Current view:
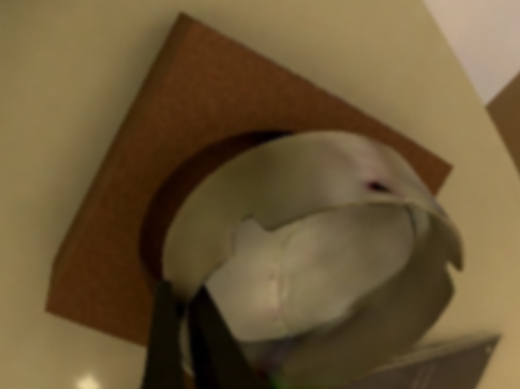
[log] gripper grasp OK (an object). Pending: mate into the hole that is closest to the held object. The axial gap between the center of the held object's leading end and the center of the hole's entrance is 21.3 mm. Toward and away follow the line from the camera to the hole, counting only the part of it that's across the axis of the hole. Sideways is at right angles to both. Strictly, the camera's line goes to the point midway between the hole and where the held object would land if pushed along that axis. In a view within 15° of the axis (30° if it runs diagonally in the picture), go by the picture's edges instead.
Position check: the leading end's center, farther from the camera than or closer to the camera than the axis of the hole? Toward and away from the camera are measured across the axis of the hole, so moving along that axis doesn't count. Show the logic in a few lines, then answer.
Leading end at (296, 243), hole at (259, 244)
Gap along the axis ≈ 21.3 mm
Pushed straight in, it lands at (277, 212)
Its miss has a component of 18.5 px closer to the camera
Scale that way ≈ 2.47 px/mm
Offset = 18.5 / 2.47 = 7.5 mm
So: closer
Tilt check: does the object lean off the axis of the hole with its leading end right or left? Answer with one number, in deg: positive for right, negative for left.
7
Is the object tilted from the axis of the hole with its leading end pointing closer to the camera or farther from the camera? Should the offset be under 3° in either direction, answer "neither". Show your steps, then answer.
If it were straight, the object would be seen about 35° from end-on
It's seen about 48° from end-on
Its tail end leans 48 - 35 = 13° farther from the camera, so its leading end points closer to the camera
So: closer
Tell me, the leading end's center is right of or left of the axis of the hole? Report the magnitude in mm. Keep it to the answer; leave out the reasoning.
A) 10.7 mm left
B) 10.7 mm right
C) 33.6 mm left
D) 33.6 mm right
B
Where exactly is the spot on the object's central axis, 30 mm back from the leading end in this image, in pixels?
(328, 318)
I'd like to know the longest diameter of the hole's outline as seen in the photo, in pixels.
238 px
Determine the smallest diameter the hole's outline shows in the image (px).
198 px
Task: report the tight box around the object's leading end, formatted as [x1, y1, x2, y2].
[163, 129, 416, 326]
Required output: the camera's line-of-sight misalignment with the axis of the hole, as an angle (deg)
33°
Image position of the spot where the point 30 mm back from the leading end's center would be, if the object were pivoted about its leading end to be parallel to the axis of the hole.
(332, 298)
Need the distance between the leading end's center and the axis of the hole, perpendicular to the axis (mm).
13.0 mm
